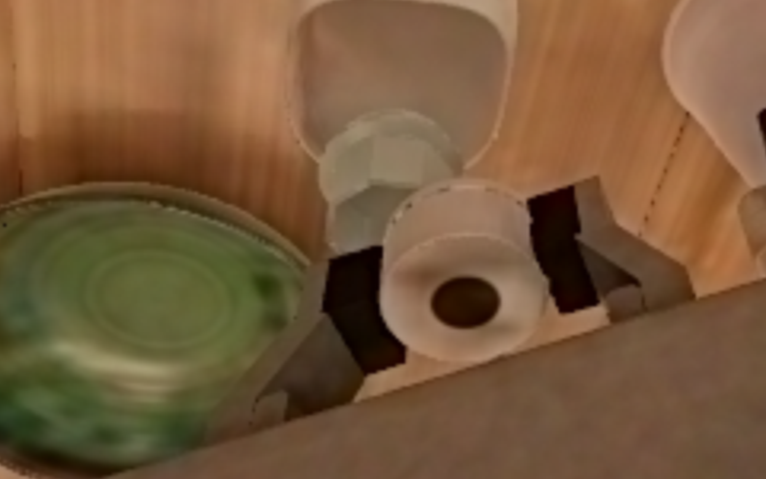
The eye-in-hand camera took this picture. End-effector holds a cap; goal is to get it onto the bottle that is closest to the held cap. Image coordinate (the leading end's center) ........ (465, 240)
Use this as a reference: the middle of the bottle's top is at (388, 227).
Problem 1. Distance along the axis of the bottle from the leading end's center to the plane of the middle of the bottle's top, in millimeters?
4 mm
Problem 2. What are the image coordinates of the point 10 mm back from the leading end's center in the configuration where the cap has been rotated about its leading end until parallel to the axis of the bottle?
(466, 278)
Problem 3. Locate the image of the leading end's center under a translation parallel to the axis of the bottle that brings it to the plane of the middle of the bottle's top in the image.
(465, 224)
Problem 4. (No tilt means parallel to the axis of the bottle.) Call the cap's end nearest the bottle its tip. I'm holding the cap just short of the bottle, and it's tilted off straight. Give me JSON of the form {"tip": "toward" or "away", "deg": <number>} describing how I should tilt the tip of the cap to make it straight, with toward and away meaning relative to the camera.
{"tip": "toward", "deg": 4.4}
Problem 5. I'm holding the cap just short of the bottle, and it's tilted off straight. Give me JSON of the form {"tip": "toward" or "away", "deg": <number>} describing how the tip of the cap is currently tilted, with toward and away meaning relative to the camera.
{"tip": "away", "deg": 4.4}
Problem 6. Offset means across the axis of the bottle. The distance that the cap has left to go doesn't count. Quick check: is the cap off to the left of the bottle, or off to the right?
It's off to the right.
